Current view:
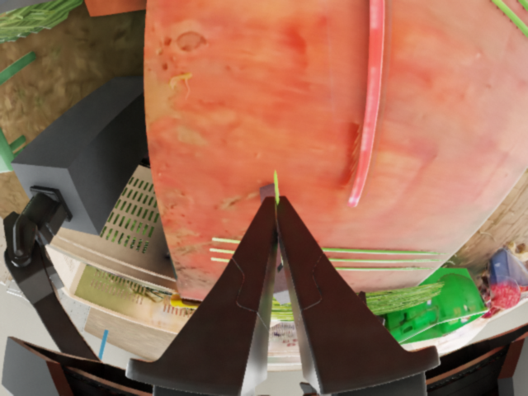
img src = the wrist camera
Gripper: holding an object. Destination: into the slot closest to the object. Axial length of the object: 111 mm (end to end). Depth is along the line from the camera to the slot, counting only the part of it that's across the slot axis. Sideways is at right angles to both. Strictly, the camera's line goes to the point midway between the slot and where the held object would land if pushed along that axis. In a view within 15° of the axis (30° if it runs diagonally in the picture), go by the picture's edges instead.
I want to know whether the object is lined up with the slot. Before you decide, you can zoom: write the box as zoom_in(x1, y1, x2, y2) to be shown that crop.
zoom_in(230, 220, 330, 320)
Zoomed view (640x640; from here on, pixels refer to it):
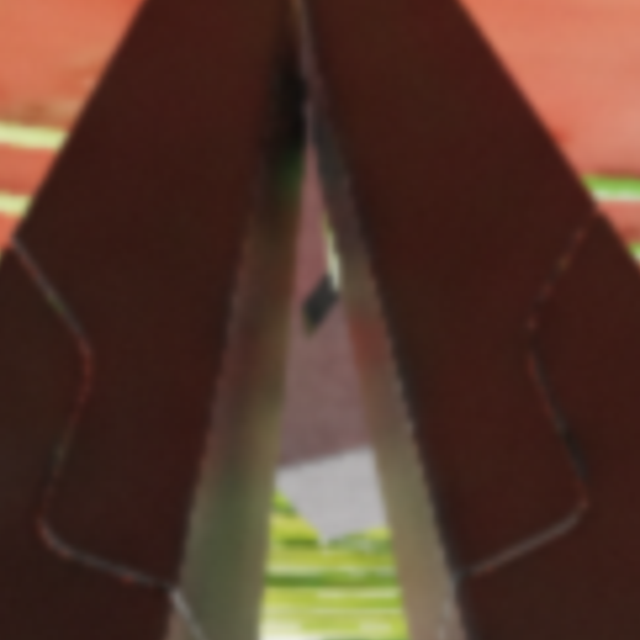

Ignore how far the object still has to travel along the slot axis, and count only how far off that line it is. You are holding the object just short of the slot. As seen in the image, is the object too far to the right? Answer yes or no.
Yes

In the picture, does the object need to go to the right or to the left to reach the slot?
It needs to go to the left.

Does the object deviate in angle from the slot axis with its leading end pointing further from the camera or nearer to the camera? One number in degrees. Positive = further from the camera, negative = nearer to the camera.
20

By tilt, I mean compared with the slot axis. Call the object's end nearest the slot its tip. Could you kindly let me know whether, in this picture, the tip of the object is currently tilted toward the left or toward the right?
The tip is tilted toward the left.

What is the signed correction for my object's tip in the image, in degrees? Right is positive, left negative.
7°

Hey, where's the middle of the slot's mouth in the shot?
x=320, y=302

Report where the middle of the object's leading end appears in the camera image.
x=336, y=283

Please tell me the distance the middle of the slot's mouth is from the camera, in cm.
18.3 cm

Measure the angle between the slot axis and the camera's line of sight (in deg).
33°

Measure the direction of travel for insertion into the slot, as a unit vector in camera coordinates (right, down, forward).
[0.35, 0.67, 0.65]

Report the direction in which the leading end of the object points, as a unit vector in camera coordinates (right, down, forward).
[0.09, 0.51, 0.85]

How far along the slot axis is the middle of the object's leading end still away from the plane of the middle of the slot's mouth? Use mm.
2.7 mm

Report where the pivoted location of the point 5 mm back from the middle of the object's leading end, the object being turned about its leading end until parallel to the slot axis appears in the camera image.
x=323, y=262

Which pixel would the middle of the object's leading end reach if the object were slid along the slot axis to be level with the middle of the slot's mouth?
x=343, y=294
